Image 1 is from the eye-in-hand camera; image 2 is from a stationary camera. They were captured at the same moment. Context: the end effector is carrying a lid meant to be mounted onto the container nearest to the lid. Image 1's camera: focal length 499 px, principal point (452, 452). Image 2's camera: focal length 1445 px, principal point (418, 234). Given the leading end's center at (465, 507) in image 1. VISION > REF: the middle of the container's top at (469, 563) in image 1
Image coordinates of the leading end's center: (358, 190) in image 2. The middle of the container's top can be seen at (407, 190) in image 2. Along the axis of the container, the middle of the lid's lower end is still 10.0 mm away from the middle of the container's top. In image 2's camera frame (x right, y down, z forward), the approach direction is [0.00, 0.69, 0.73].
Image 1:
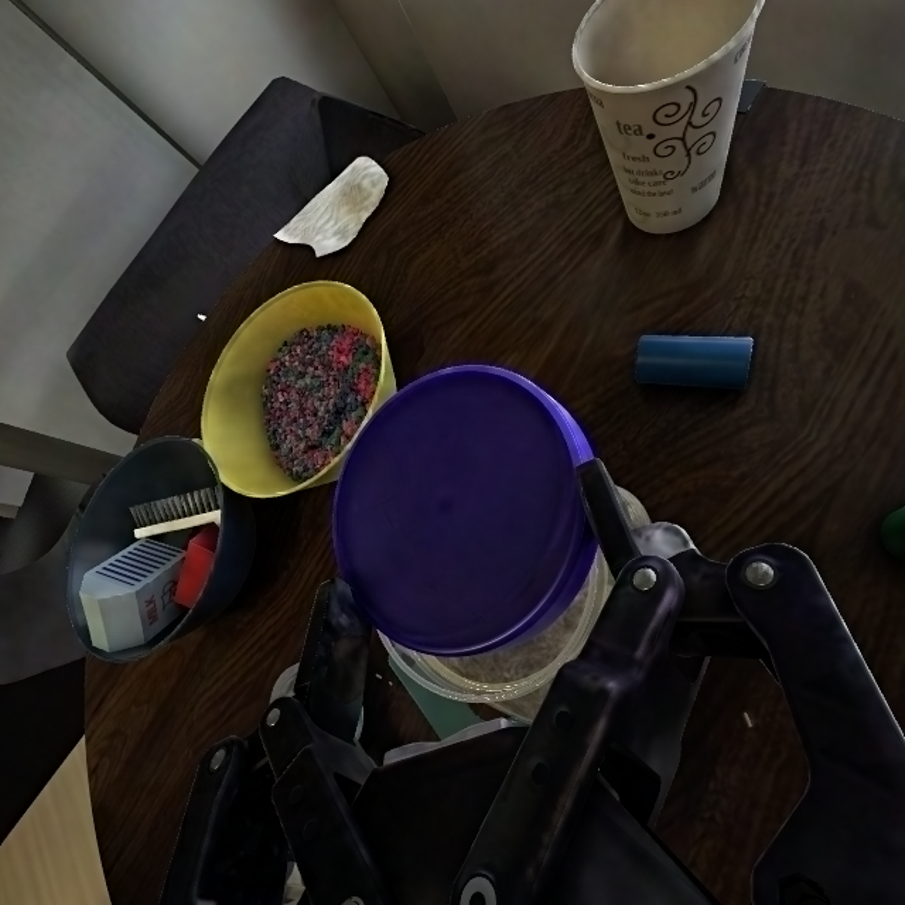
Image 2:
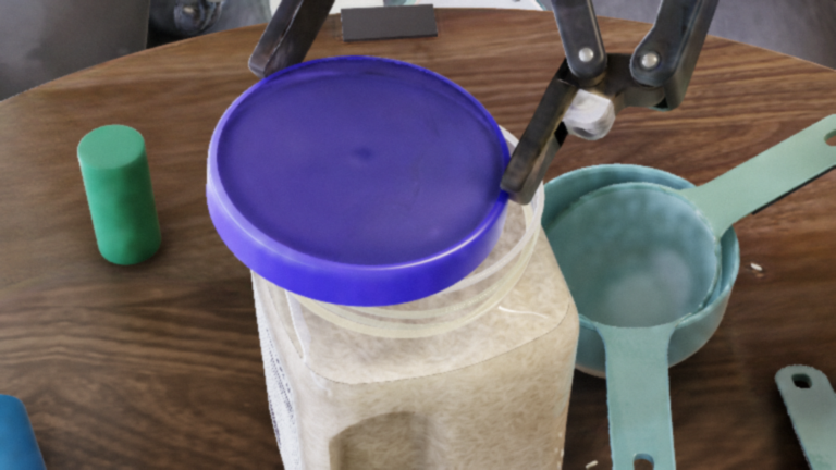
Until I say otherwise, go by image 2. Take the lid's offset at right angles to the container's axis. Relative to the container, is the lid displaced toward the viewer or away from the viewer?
Toward the viewer

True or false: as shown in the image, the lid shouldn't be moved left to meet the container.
True

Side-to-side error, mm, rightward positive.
-15.8 mm

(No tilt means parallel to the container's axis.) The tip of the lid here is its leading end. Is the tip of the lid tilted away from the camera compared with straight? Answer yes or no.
yes

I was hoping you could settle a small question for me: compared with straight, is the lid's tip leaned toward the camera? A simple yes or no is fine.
No

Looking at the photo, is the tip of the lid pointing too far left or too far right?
It's pointing too far left.

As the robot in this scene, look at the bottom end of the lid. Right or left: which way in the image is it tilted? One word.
left

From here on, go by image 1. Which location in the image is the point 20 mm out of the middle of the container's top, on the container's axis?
(445, 557)

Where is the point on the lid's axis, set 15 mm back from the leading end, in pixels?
(443, 500)

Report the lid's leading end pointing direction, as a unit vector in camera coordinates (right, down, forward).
[0.49, 0.24, 0.84]

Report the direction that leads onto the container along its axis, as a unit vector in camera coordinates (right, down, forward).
[0.42, 0.29, 0.86]

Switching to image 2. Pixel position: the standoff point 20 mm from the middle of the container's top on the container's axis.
(407, 145)

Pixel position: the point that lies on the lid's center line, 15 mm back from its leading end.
(360, 157)

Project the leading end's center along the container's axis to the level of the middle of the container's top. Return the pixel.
(359, 212)

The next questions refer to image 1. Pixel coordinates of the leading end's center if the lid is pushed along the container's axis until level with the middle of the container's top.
(476, 512)

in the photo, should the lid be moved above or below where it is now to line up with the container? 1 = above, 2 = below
2

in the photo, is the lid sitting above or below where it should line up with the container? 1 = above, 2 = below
1
